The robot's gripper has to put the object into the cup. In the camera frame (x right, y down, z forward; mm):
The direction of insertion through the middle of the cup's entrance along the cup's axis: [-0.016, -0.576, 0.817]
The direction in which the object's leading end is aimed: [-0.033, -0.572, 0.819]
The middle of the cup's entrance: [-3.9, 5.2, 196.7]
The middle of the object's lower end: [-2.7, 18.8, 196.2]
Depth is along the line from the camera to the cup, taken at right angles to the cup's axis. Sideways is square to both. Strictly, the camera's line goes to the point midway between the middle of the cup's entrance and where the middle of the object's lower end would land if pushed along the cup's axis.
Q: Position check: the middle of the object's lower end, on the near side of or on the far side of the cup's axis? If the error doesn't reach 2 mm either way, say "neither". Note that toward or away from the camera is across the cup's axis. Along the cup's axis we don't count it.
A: far side
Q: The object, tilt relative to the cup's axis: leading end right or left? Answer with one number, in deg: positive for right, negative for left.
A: -1
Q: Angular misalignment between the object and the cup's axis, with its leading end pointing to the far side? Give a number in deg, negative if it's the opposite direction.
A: 0
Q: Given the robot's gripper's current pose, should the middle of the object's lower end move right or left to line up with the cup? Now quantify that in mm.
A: left, 1.1 mm
